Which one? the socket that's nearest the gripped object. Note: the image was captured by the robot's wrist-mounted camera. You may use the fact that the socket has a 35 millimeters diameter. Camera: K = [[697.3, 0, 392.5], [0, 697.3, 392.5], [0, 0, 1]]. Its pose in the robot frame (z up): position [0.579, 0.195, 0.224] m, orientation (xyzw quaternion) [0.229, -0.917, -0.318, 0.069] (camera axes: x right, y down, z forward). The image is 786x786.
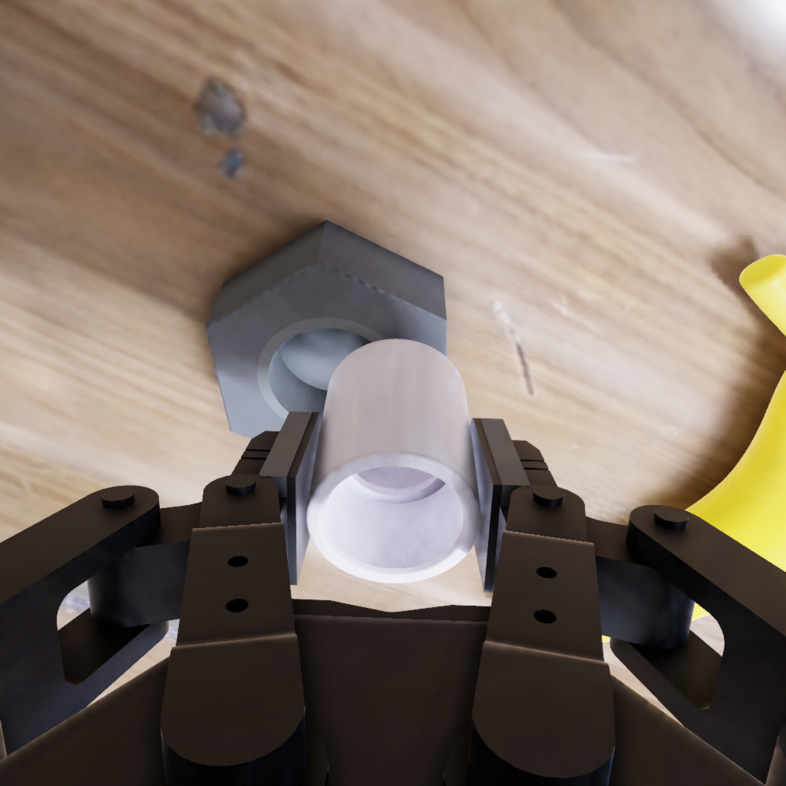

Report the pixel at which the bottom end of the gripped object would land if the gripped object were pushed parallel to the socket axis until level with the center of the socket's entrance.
(397, 348)
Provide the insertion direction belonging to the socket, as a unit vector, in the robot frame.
[0.00, 0.00, -1.00]
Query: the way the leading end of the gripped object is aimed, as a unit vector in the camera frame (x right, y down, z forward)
[0.02, -0.54, 0.84]
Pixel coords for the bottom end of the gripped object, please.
(396, 398)
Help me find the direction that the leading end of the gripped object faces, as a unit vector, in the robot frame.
[-0.04, 0.08, -1.00]
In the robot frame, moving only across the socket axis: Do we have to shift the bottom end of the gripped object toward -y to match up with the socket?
No
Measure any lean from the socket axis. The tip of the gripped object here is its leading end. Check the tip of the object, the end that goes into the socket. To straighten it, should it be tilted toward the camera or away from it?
Toward the camera
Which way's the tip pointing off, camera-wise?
Away from the camera.
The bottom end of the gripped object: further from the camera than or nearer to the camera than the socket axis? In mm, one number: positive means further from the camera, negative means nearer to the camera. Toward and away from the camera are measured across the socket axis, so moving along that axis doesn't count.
-12.8
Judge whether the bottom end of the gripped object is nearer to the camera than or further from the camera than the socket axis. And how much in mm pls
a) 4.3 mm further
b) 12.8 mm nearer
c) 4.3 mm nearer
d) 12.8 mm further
b
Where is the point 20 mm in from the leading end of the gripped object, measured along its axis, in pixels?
(395, 448)
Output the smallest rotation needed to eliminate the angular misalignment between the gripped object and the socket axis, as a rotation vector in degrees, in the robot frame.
[-5, -2, 0]
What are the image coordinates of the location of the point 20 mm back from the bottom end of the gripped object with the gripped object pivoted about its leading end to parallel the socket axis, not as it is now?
(395, 454)
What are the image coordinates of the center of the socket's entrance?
(331, 380)
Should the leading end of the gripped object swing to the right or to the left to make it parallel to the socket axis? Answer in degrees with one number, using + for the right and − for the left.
0
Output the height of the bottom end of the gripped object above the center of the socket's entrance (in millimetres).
21.6
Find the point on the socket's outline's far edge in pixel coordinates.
(328, 427)
